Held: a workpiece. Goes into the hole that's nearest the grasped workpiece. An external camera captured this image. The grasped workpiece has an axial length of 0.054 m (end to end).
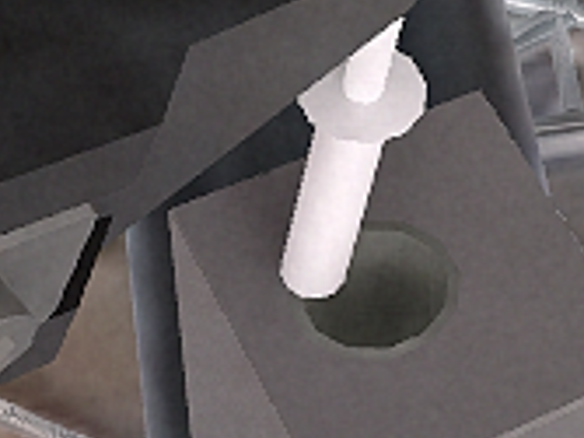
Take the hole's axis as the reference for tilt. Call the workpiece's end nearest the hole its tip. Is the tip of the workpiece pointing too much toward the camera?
No
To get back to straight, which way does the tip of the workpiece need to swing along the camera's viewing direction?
Toward the camera
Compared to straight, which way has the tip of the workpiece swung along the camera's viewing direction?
Away from the camera
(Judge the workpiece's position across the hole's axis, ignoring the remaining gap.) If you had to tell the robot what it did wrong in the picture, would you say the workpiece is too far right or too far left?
I'd say it's too far left.
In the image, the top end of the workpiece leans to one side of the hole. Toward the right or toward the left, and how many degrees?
Toward the right, 9°
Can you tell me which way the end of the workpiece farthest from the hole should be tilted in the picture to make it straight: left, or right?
Left
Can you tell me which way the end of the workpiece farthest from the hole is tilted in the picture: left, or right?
Right
